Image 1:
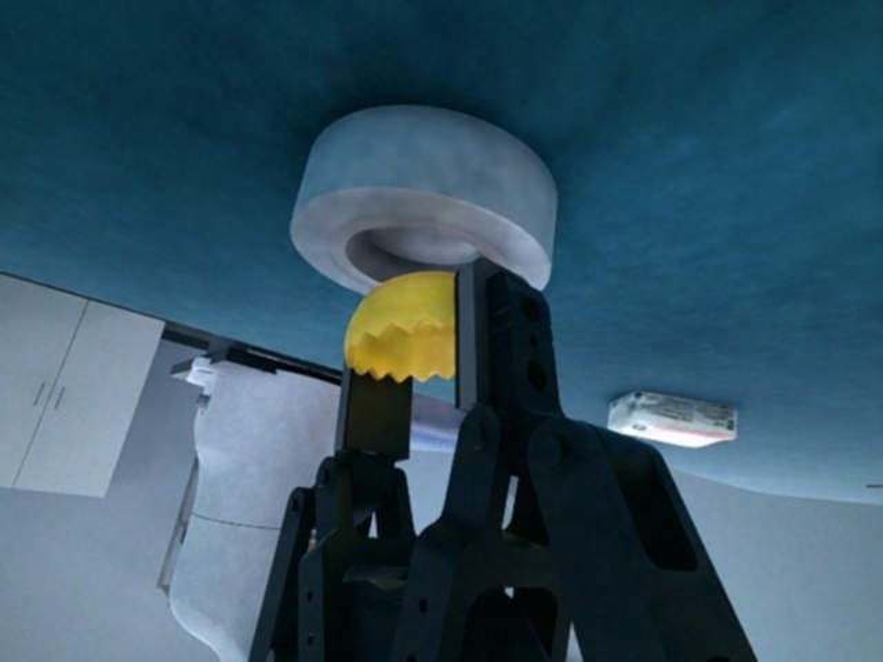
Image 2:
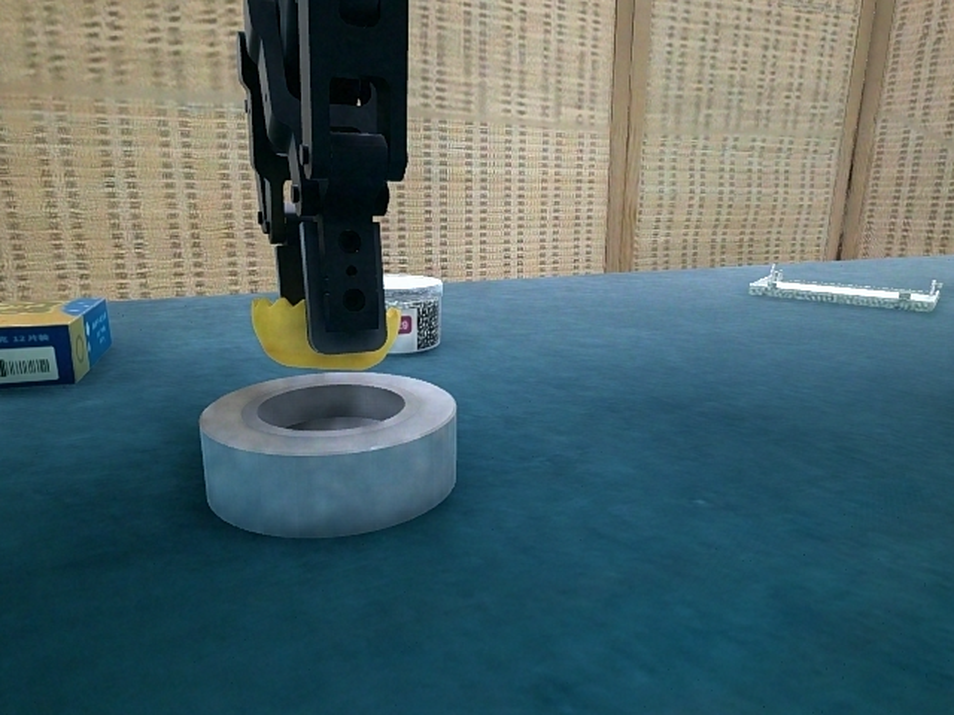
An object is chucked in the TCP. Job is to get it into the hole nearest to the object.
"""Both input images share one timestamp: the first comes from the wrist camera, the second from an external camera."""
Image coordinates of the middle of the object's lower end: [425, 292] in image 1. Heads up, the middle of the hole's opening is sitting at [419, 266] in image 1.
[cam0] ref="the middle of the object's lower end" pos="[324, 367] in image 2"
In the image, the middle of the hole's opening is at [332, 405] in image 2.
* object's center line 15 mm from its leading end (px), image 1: [429, 340]
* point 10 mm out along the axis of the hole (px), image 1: [414, 295]
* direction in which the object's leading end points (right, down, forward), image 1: [-0.09, -0.92, 0.37]
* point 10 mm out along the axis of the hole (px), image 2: [331, 375]
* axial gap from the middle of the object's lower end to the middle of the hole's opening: 0.0110 m
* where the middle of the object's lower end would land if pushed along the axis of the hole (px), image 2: [326, 399]
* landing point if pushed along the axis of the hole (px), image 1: [431, 259]
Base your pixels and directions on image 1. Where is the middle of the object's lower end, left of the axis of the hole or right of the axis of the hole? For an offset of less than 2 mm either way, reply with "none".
right
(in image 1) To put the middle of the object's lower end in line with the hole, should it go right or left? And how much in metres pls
0.0032 m left
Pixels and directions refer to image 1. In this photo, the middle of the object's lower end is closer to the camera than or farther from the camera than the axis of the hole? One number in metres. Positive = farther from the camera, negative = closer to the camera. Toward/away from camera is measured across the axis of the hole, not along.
-0.0060
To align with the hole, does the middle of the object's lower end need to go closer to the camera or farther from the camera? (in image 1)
farther
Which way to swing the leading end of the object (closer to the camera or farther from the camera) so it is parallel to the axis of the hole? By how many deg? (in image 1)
5.4 degrees closer
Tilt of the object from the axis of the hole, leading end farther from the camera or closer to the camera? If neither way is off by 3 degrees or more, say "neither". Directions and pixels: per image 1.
farther
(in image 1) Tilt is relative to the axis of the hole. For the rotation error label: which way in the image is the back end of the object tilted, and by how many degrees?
Right, 13.6°
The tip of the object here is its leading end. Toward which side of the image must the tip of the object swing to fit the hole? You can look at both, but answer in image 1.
Right
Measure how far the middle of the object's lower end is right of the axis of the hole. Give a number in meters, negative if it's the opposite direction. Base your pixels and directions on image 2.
-0.0019
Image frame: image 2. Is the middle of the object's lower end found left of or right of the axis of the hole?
left
